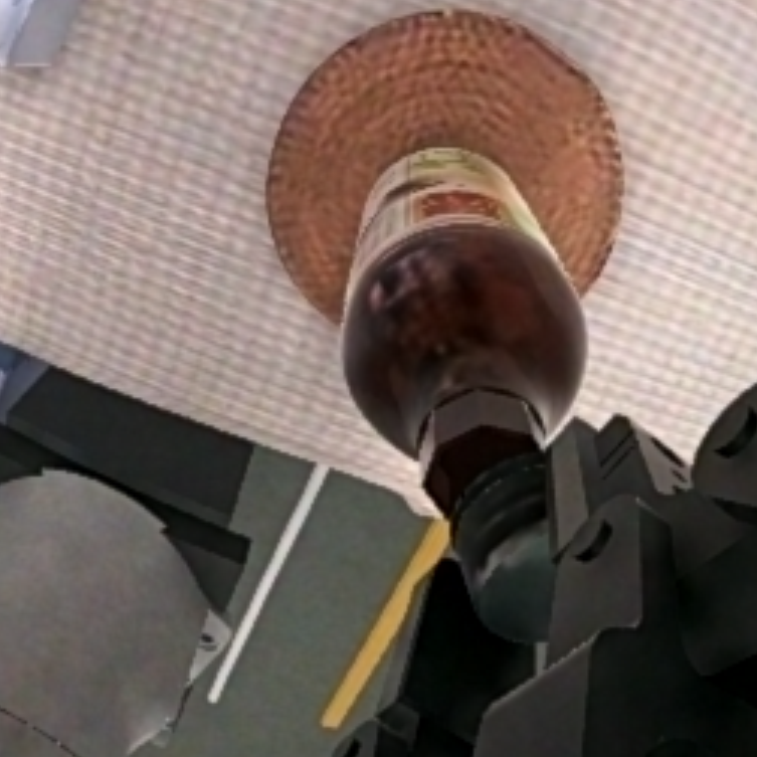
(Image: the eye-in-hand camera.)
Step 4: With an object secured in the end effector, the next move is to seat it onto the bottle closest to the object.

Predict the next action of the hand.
Swing the object's tail end 7 degrees to the left and 4 degrees nearer to the camera, pivoting on its leading end. Move the object 6.1 mm to the left and 5.2 mm nearer to the camera. Then slide it straight on.
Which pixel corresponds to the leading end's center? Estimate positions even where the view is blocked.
[532, 517]
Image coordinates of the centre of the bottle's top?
[488, 480]
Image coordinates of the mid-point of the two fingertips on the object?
[540, 553]
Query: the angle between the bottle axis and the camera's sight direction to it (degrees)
37
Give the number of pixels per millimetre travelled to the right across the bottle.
5.6
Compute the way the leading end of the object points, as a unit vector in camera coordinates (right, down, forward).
[-0.23, -0.35, 0.91]
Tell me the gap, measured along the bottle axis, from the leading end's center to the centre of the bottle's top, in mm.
6.7
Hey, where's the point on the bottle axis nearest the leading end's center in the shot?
[493, 503]
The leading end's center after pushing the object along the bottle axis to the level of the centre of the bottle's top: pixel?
[526, 494]
